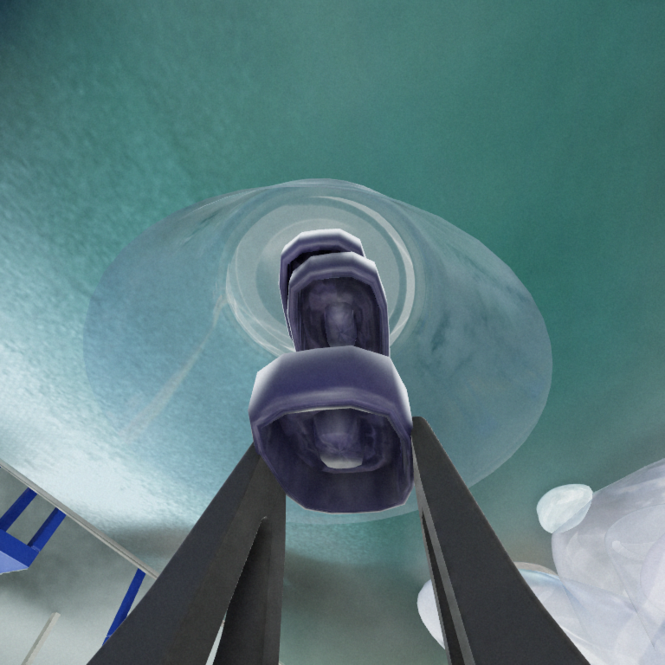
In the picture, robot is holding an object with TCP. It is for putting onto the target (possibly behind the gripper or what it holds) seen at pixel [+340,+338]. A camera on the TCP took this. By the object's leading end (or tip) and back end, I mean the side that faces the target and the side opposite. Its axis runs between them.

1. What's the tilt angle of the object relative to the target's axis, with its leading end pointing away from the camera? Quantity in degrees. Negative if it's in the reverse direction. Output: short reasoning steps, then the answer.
Leading end at (340, 416)
10 mm back along its center line: (339, 456)
If it were straight, that would be at (339, 451)
The difference has a component of 5.2 px away from the camera
At about 3.08 px/mm, that's 5.2 / 3.08 = 1.7 mm
Its back end leans asin(1.7 / 10) = 10° that way, so its leading end points towards the camera
Answer: -10

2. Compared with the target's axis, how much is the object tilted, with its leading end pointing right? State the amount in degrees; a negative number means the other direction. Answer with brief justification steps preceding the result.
Leading end at (340, 416)
10 mm back along its center line: (339, 456)
If it were straight, that would be at (339, 451)
The difference has a component of 0.5 px right
At about 4.67 px/mm, that's 0.5 / 4.67 = 0.1 mm
Its back end leans asin(0.1 / 10) = 1° that way, so its leading end points left
Answer: -1
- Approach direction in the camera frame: [0.03, -0.53, 0.85]
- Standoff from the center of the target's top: 33.6 mm
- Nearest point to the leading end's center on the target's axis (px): (338, 415)
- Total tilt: 10°
